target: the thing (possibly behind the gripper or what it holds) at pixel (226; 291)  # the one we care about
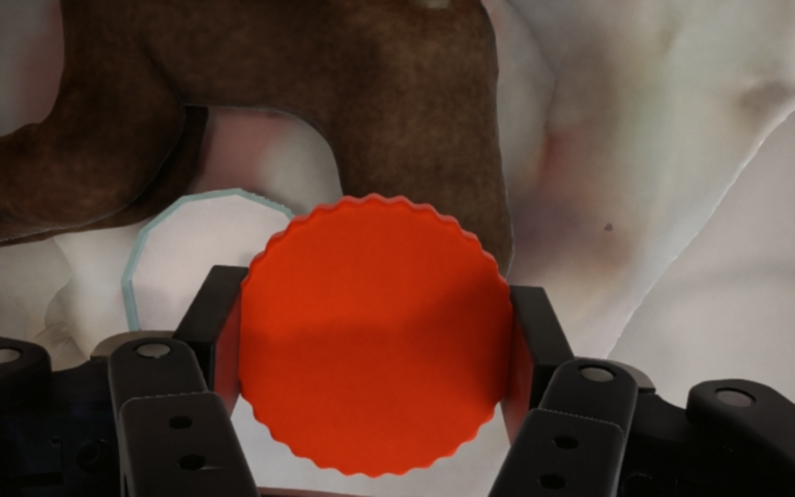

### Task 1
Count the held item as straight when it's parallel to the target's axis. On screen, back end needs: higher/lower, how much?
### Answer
Higher, 7°
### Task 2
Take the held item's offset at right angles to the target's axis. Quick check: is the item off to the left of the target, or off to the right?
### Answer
It's off to the right.
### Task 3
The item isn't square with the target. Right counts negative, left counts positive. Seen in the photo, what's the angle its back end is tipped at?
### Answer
5°
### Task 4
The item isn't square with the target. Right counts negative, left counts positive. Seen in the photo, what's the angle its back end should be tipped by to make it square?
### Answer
-5°
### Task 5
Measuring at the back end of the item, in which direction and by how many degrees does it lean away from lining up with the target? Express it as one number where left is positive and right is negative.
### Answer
+5°
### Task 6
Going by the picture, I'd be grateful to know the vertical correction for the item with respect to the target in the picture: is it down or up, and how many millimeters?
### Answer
Up, 3.7 mm
